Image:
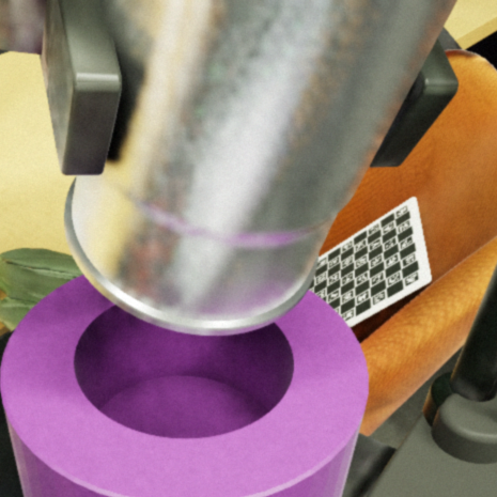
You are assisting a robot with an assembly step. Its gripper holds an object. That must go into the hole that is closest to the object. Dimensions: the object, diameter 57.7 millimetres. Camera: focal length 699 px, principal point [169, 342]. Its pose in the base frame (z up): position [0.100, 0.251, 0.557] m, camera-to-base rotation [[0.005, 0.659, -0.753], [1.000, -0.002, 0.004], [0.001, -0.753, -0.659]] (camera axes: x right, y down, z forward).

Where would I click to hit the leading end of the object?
[193, 229]
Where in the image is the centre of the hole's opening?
[183, 355]
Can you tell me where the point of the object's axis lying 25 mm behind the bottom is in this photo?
[221, 141]
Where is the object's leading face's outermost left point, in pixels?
[64, 208]
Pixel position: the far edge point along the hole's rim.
[185, 289]
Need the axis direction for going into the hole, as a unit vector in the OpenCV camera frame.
[0.00, 0.75, 0.66]
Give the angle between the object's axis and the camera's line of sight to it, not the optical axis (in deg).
45.0
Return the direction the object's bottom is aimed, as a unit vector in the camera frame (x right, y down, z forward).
[-0.19, 0.55, 0.81]
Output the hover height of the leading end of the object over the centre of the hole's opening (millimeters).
42
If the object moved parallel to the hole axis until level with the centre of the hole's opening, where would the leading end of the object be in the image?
[189, 364]
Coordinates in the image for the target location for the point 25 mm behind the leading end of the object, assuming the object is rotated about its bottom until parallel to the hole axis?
[196, 122]
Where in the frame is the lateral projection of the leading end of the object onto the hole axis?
[186, 220]
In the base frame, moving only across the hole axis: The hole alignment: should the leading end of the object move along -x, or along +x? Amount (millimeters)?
4 mm -x
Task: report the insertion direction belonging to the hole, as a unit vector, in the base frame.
[0.00, 0.00, -1.00]
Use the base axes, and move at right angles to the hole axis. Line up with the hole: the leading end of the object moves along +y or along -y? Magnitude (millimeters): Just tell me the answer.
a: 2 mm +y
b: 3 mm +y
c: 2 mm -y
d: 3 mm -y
c
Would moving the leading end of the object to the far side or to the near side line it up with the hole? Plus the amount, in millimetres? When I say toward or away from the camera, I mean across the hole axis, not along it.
4 mm to the far side
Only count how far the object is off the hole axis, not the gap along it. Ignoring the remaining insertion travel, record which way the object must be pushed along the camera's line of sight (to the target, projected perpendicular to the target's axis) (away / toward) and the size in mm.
Away, 4 mm
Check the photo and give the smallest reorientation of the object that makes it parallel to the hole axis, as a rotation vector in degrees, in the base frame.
[11, -14, 0]
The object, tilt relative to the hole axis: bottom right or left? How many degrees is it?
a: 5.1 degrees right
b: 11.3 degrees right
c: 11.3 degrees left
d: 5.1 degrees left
c
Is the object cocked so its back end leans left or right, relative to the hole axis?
right
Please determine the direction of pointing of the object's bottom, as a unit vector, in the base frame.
[-0.25, -0.19, -0.95]
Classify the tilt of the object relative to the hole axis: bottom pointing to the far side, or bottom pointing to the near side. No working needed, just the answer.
far side
